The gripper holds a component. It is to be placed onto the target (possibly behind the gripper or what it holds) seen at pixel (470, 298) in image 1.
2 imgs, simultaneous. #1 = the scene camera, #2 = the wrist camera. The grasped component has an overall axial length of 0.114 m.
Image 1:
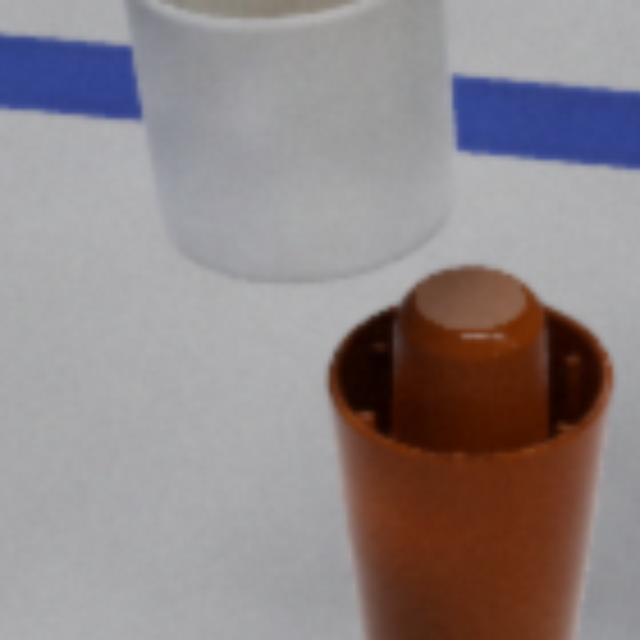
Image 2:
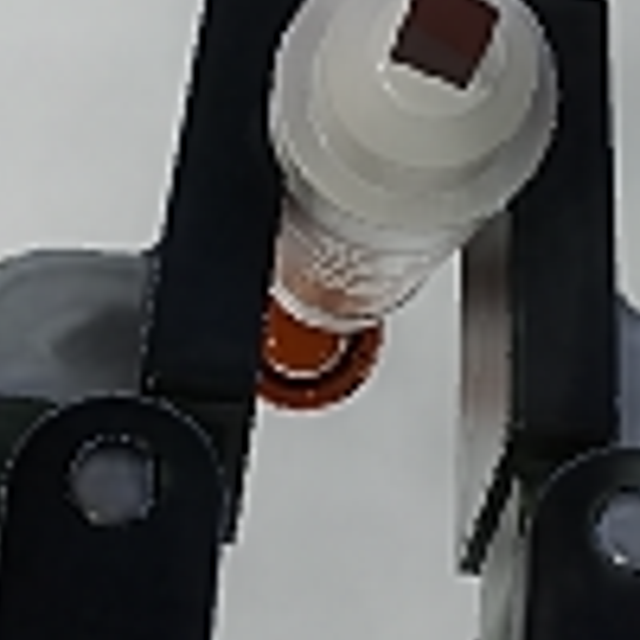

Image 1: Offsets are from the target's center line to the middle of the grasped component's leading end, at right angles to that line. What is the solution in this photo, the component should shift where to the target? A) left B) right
B

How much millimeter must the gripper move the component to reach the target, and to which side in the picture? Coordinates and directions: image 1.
9.6 mm to the right

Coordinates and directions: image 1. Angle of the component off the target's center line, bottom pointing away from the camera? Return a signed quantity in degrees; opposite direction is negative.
-1.2

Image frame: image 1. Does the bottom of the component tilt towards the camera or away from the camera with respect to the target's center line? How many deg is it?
towards, 1.2°

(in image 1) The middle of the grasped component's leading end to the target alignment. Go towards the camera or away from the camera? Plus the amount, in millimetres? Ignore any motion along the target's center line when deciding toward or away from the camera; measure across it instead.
towards, 1.9 mm
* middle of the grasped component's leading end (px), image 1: [309, 203]
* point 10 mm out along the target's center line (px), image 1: [471, 153]
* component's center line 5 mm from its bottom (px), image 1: [300, 128]
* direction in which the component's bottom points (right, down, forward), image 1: [0.07, 0.70, 0.71]
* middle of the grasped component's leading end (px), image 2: [341, 246]
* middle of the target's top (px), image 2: [301, 329]
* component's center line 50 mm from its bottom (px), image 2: [371, 183]
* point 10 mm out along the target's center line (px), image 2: [300, 329]
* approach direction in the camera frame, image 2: [-0.10, 0.24, 0.97]
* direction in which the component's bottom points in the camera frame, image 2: [-0.13, 0.29, 0.95]
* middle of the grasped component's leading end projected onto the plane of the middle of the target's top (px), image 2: [340, 248]
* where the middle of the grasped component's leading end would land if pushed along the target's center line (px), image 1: [313, 284]

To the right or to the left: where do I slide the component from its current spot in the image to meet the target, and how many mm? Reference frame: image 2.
To the left, 4.1 mm

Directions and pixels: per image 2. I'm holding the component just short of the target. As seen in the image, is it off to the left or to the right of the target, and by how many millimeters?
To the right, 4.1 mm

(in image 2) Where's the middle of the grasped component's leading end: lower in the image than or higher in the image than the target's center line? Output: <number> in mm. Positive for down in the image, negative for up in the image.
-8.9

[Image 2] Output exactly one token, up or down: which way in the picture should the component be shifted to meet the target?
down
